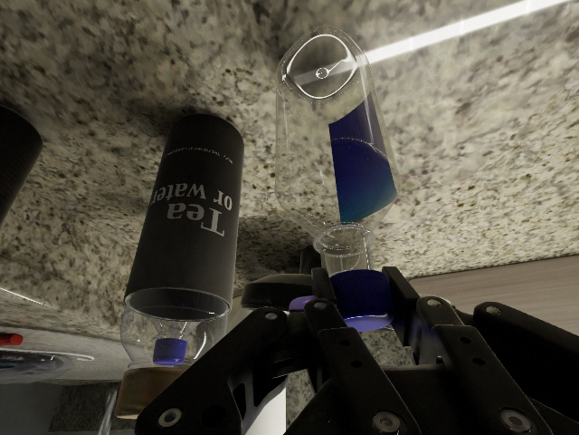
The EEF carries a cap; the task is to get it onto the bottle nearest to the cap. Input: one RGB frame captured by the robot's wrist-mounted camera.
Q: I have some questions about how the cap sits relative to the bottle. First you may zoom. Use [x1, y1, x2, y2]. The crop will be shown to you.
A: [280, 220, 400, 340]
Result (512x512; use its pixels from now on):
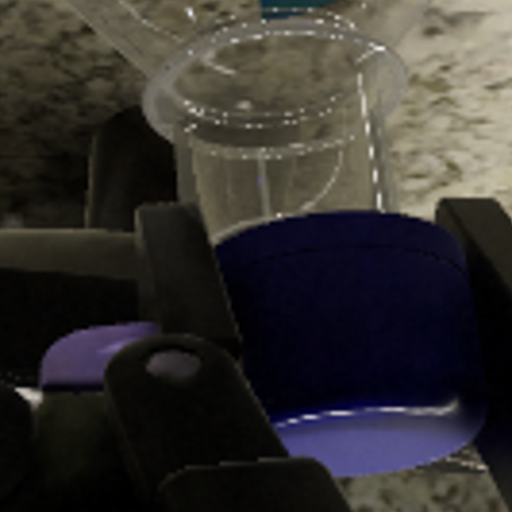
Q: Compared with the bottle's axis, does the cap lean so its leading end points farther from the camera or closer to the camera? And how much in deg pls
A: Farther, 0.6°
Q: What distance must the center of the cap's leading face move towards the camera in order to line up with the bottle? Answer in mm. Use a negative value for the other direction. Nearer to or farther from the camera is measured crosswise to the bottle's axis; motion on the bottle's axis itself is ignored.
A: -1.6
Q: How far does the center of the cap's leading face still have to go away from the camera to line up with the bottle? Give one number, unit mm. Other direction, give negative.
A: 1.6
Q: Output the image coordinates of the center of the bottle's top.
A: (293, 256)
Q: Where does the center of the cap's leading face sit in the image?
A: (327, 266)
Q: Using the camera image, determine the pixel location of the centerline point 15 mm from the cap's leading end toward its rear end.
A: (345, 399)
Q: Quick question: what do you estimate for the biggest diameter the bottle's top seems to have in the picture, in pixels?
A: 224 px
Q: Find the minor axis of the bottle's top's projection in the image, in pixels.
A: 87 px
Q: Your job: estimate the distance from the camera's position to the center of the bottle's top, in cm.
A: 16.6 cm
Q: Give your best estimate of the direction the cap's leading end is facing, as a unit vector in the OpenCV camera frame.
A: [-0.02, -0.83, 0.56]
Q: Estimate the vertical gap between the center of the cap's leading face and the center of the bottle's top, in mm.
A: 2.3 mm
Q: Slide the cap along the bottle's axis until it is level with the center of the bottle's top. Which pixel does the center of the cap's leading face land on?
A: (324, 247)
